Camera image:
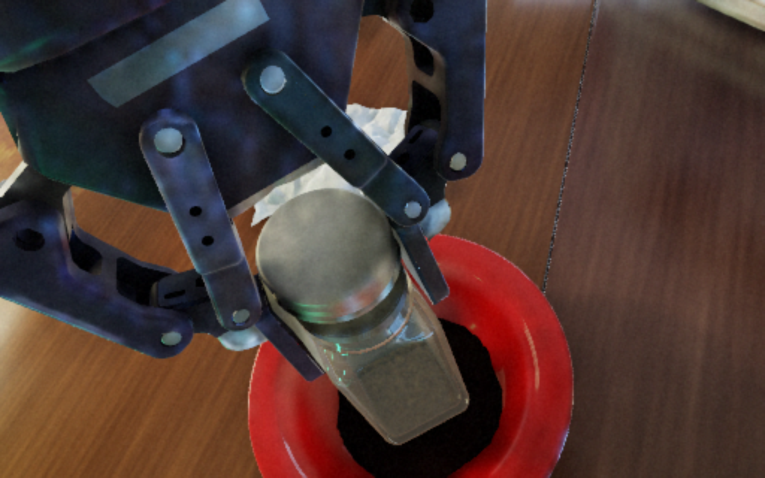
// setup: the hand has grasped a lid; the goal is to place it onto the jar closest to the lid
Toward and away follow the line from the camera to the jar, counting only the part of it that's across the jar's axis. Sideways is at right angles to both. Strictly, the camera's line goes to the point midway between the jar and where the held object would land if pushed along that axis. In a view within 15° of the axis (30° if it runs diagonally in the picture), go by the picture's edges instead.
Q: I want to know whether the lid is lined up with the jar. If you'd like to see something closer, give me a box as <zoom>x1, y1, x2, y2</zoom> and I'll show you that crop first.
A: <zoom>210, 160, 450, 400</zoom>
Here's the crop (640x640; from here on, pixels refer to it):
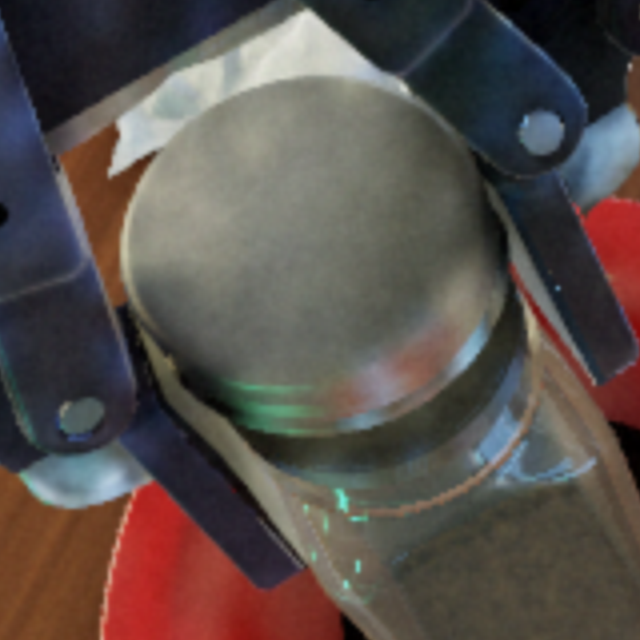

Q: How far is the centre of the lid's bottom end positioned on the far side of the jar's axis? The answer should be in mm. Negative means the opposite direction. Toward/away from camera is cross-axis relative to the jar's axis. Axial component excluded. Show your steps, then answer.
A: Lower end at [325, 269], jar at [356, 323]
Gap along the axis ≈ 8.6 mm
Pushed straight on, it lands at [347, 302]
Its miss has a component of 21.9 px away from the camera
Scale that way ≈ 6.24 px/mm
Offset = 21.9 / 6.24 = 3.5 mm
Answer: 3.5

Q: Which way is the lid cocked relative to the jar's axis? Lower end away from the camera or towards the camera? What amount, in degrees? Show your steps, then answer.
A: If it were straight, the lid would be seen about 38° from end-on
It's seen about 34° from end-on
Its top leans 38 - 34 = 4° towards the camera, so its lower end points away from the camera
Answer: 4 degrees away

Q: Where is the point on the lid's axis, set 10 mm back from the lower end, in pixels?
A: [298, 230]

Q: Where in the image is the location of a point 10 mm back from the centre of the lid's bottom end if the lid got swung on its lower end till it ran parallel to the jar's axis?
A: [296, 227]

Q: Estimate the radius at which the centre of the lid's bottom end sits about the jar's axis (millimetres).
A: 3.6
